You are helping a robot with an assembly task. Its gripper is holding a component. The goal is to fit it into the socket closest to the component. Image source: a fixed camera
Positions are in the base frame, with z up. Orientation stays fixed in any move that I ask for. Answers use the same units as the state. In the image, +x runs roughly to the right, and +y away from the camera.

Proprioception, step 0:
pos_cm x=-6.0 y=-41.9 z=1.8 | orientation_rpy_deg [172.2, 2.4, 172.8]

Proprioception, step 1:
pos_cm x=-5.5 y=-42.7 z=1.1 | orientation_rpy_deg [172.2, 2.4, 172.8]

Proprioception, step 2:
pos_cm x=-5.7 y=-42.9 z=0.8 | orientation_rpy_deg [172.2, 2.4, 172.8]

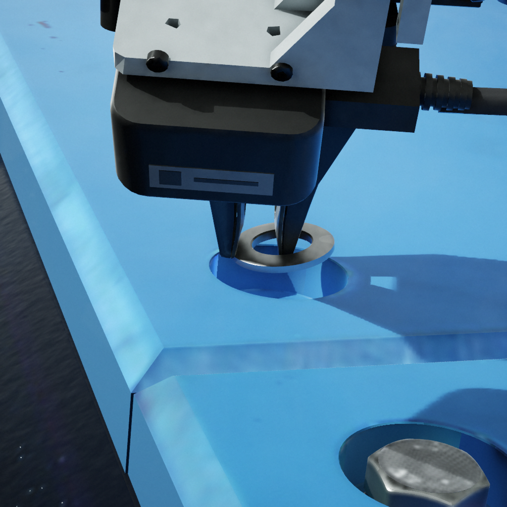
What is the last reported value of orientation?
[172.2, 2.4, 172.8]
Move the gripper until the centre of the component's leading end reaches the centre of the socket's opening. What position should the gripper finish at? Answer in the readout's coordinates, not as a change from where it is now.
x=-5.7 y=-42.8 z=0.2
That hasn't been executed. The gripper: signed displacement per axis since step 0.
x=0.3 y=-1.0 z=-1.0
